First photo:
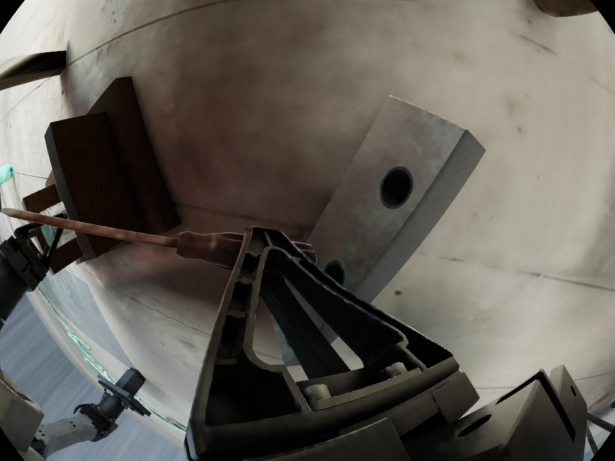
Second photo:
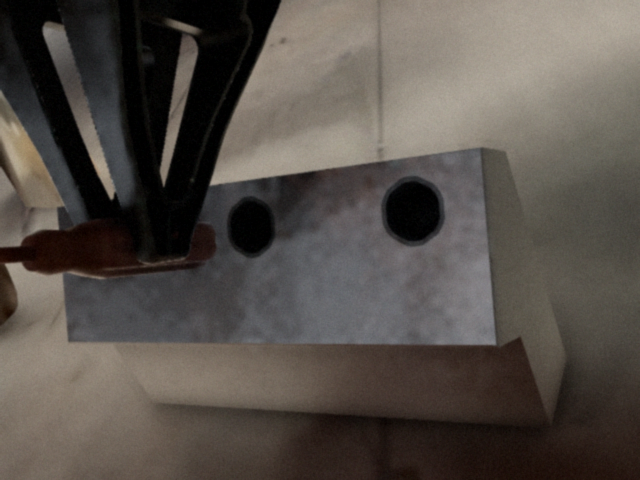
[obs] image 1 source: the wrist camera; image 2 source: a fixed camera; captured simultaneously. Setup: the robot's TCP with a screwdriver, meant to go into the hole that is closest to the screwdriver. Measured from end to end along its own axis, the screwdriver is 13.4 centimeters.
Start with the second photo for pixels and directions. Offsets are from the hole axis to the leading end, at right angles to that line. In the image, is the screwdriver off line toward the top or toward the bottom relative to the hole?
Toward the bottom
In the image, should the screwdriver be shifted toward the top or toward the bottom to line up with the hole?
Toward the top
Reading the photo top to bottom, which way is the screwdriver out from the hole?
Toward the bottom
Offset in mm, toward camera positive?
-6.3 mm
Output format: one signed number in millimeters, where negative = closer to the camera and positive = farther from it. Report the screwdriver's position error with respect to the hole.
6.3
